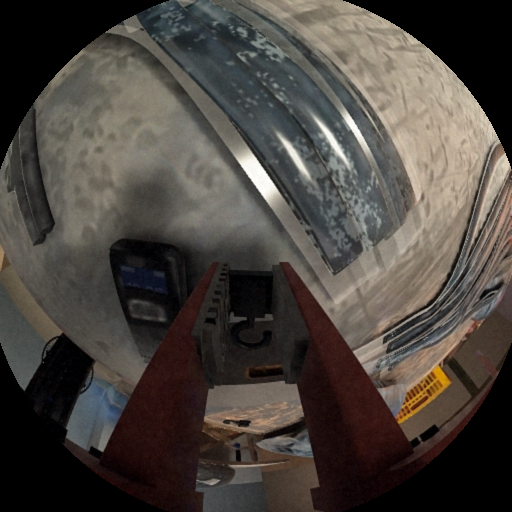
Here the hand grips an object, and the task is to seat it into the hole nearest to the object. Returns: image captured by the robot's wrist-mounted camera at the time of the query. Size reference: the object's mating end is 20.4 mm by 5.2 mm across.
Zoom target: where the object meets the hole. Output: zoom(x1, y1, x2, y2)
zoom(180, 250, 350, 420)
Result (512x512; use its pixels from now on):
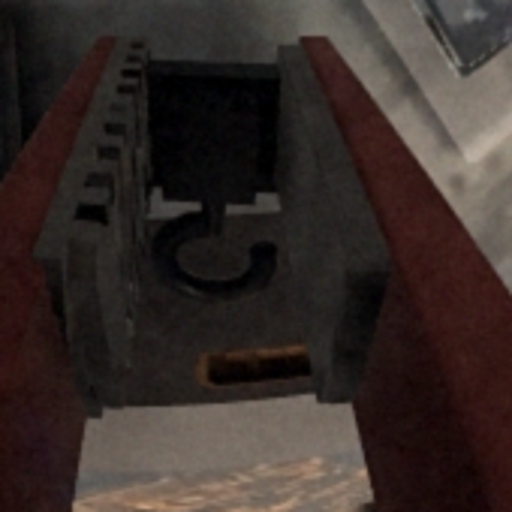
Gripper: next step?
Twist the object 9 degrees counterclockwise, as seen from its tail end. Move the object 9.2 mm right and 2.7 mm toward the camera. Then push it straight in.
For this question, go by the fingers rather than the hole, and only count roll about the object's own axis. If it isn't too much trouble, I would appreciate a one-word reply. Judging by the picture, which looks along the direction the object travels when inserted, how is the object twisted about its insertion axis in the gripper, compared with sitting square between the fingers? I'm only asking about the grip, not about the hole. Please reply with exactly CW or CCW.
CW
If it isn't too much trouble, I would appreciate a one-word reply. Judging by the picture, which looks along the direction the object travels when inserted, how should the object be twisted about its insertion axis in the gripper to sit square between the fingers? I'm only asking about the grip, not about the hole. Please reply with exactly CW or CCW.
CCW
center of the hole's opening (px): (263, 365)
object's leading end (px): (213, 300)
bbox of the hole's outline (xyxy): [204, 345, 322, 384]
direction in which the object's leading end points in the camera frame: [-0.01, 0.93, 0.37]
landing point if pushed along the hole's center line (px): (214, 351)
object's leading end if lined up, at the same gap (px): (269, 315)
